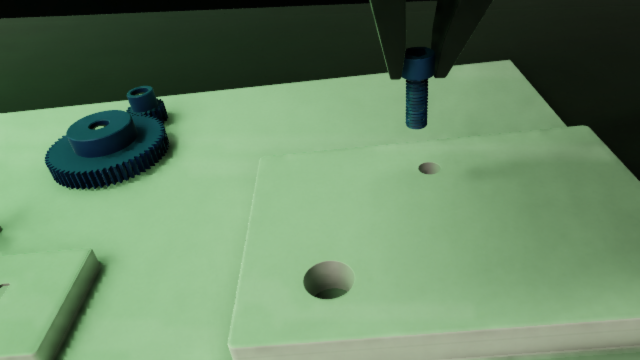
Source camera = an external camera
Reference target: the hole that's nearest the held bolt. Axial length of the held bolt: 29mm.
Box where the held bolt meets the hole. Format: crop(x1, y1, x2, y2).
crop(340, 60, 520, 240)
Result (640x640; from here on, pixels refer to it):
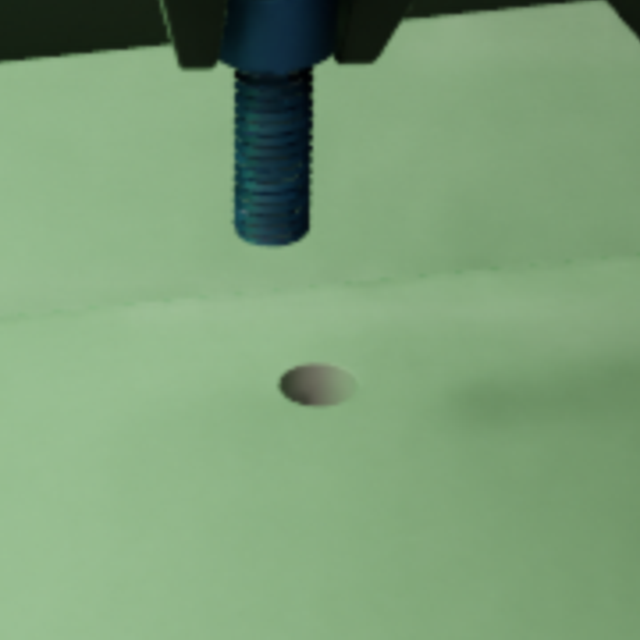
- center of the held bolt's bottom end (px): [271, 228]
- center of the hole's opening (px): [318, 383]
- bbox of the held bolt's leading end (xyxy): [233, 211, 310, 247]
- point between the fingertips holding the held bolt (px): [258, 57]
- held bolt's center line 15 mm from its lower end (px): [272, 102]
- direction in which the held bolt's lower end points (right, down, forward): [0.10, 0.82, 0.56]
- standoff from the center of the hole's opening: 23.5 mm
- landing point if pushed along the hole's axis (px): [270, 404]
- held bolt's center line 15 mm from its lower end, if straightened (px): [271, 103]
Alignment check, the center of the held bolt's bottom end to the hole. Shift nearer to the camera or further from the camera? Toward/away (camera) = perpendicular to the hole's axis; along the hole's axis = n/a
further
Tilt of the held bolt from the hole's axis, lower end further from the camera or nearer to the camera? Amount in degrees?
1° nearer
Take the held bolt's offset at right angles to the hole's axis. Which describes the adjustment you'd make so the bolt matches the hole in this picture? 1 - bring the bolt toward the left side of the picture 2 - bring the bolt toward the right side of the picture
2
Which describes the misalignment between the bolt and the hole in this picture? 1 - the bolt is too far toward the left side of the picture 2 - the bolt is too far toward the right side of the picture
1
